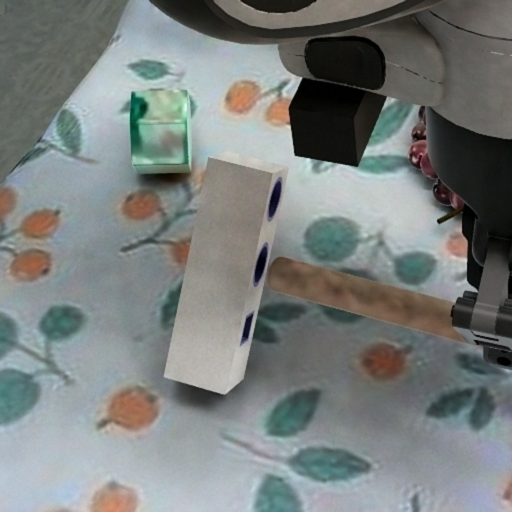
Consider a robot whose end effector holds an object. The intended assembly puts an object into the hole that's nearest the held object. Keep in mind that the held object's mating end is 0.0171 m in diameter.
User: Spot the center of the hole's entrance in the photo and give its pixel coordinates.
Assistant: (260, 264)

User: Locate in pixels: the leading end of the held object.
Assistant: (269, 271)

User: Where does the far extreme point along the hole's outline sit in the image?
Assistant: (264, 265)

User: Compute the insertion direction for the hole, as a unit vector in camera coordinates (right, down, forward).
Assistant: [-0.94, -0.25, 0.22]

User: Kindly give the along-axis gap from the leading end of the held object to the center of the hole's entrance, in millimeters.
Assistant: 4.9 mm

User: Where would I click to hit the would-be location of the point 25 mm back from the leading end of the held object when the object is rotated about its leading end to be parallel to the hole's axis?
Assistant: (318, 284)

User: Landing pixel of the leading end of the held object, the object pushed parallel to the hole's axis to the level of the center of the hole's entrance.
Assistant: (259, 269)

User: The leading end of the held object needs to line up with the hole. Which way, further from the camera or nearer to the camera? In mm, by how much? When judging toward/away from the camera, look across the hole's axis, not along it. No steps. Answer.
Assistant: further, 0.4 mm
